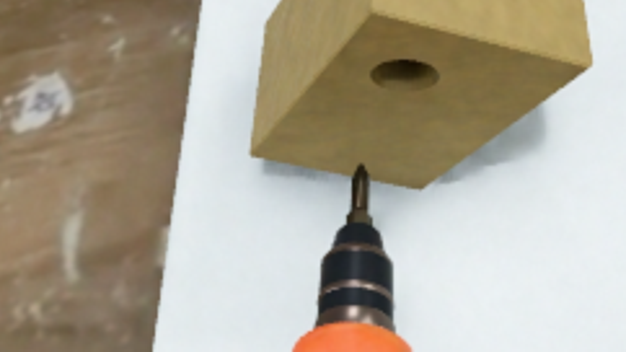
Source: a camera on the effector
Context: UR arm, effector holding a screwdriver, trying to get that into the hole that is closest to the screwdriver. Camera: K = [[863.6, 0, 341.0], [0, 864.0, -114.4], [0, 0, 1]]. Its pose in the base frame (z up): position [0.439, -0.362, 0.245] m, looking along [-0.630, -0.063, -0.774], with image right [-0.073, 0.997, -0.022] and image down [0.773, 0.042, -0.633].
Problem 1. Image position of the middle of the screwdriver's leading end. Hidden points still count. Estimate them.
(361, 164)
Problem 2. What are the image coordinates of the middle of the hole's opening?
(404, 76)
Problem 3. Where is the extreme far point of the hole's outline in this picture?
(403, 91)
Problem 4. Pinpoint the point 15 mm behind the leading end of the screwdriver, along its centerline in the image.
(358, 246)
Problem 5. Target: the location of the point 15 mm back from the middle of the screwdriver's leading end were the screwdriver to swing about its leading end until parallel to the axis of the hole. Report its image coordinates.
(357, 258)
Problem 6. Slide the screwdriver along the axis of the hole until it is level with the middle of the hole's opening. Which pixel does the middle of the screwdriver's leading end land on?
(364, 92)
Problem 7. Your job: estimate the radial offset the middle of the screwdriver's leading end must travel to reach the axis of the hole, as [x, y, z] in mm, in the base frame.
[-0.1, 7.0, 6.7]
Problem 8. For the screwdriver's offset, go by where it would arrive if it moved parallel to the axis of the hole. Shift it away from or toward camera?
Toward
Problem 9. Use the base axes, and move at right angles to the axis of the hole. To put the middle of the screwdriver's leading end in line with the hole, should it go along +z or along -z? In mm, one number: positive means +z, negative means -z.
+7
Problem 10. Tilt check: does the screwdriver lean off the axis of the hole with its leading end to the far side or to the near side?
far side
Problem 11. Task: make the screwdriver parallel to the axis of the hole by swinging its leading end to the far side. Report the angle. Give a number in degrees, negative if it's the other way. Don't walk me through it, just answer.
-16
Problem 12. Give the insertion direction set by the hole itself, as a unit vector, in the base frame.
[-1.00, -0.02, 0.00]
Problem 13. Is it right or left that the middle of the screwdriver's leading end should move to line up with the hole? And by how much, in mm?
right, 7 mm
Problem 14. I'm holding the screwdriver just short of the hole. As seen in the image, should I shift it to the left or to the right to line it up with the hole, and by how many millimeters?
To the right, 7 mm
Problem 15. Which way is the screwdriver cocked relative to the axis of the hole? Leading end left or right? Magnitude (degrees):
0°
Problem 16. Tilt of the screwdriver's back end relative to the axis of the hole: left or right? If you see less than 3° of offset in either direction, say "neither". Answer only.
neither
